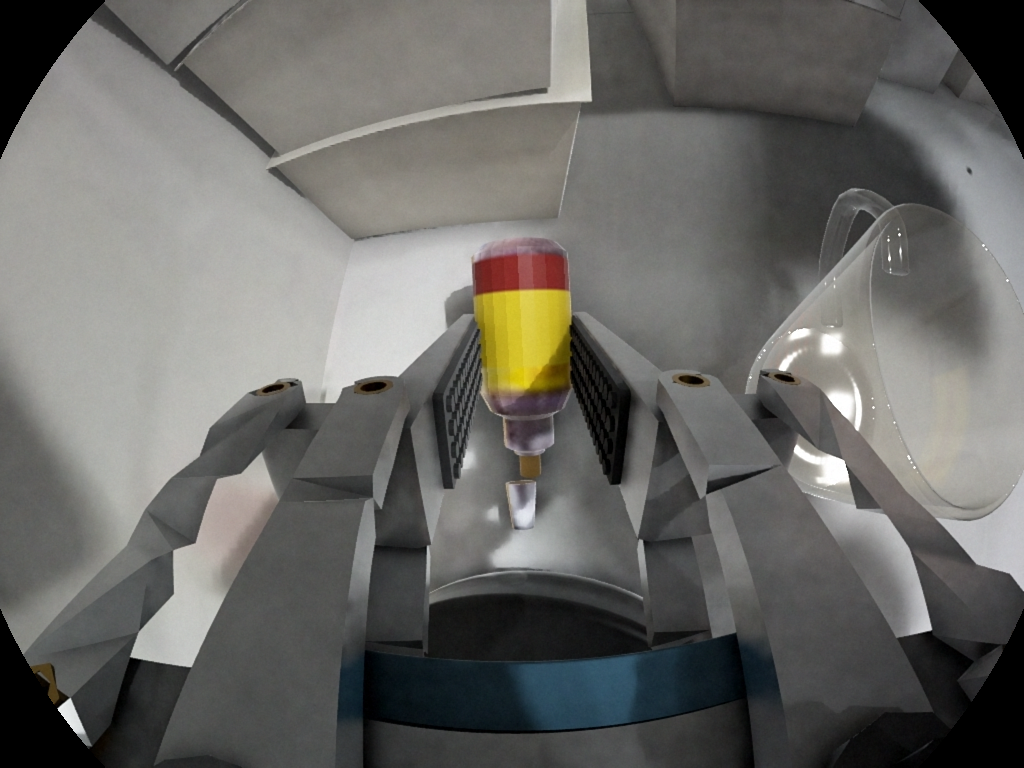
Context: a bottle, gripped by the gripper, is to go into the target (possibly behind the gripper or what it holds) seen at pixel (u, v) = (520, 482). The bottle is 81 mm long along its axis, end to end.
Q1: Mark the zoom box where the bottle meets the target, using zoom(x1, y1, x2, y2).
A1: zoom(470, 410, 580, 520)
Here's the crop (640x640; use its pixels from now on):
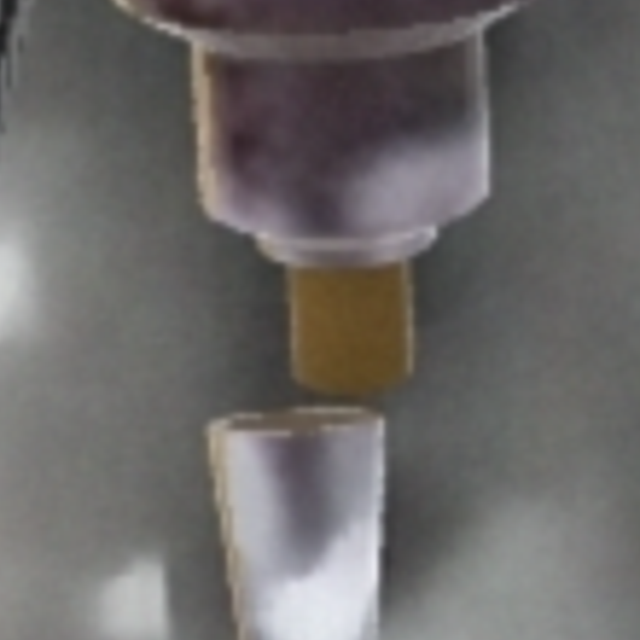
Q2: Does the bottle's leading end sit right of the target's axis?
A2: Yes
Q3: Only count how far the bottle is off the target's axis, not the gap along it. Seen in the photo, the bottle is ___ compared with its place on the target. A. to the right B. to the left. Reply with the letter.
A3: A
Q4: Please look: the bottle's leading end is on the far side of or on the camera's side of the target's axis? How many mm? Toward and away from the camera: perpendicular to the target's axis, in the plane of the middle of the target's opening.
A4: Can't tell exactly from this view: probably between 2.0 mm to the camera's side and 11.0 mm to the far side. I'd look again from closer, or from another side.
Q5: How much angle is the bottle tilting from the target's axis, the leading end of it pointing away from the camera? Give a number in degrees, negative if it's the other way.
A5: +16
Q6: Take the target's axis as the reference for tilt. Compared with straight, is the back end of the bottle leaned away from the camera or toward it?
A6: Toward the camera
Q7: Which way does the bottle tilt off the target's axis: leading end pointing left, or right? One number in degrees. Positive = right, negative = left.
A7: 0
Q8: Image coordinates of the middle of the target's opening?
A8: [295, 421]
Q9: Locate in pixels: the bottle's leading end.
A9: [353, 371]
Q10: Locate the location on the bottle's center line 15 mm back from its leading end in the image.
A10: [343, 142]
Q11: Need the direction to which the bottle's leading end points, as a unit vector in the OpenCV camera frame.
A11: [0.05, 0.99, 0.15]
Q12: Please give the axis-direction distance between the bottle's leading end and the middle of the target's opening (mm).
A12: 2.3
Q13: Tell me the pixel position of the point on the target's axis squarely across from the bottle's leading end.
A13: [293, 383]
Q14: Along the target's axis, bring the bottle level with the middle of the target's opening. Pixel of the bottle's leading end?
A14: [355, 408]
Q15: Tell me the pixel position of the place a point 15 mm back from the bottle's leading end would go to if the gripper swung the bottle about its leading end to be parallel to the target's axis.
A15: [339, 133]
